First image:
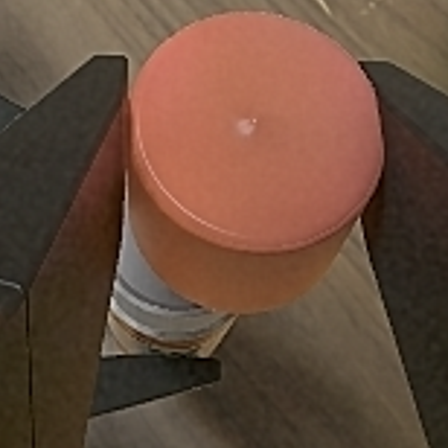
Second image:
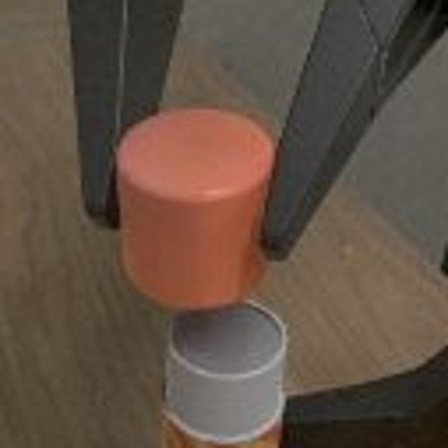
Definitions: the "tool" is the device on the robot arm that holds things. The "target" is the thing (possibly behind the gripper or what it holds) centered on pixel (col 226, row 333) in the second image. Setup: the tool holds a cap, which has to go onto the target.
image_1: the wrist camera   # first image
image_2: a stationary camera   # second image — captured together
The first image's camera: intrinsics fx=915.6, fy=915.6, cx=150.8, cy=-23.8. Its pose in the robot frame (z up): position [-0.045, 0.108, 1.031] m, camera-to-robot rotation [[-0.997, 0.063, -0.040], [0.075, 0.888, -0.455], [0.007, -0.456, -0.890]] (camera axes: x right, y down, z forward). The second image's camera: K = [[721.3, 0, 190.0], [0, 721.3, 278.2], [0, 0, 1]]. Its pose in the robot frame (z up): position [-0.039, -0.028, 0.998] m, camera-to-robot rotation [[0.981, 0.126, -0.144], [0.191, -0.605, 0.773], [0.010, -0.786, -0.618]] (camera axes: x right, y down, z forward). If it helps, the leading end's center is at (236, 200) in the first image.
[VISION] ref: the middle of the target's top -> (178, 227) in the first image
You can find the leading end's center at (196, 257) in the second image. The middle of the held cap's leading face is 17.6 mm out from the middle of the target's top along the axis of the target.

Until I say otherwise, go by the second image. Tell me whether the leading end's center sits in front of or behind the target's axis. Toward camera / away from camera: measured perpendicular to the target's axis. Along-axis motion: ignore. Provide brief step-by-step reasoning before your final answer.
The second image: leading end at (196, 257), target at (226, 333)
The first image: leading end at (236, 200), target at (178, 227)
Let g be the gap along the axis, d the offset away from the second image's camera, and s the offset to the right in the second image
s ≈ -6.3 mm
In the second image it looks 14.1 mm out along the axis: 0.74 g + 0.67 d + 0.02 s = 14.1
In the first image it looks 4.4 mm out along the axis: 0.21 g - 0.9 d - 0.37 s = 4.4
Solving: g = 17.6 mm, d = 1.8 mm
Answer: Behind

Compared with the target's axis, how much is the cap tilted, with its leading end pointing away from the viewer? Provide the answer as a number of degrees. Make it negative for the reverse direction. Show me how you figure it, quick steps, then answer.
Leading end at (196, 257)
20 mm back along its center line: (195, 171)
If it were straight, that would be at (198, 165)
The difference has a component of 5.6 px toward the viewer
At about 2.89 px/mm, that's 5.6 / 2.89 = 1.9 mm
Its upper end leans asin(1.9 / 20) = 5° that way, so its leading end points away from the viewer
Answer: 5
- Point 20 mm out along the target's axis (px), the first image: (184, 192)
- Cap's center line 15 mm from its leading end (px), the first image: (247, 155)
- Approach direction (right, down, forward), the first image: [-0.01, 0.46, 0.89]
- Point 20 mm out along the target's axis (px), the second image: (230, 254)
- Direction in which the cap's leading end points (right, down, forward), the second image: [0.02, 0.72, 0.69]
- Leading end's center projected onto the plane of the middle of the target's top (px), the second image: (195, 326)
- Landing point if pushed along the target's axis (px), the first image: (225, 230)
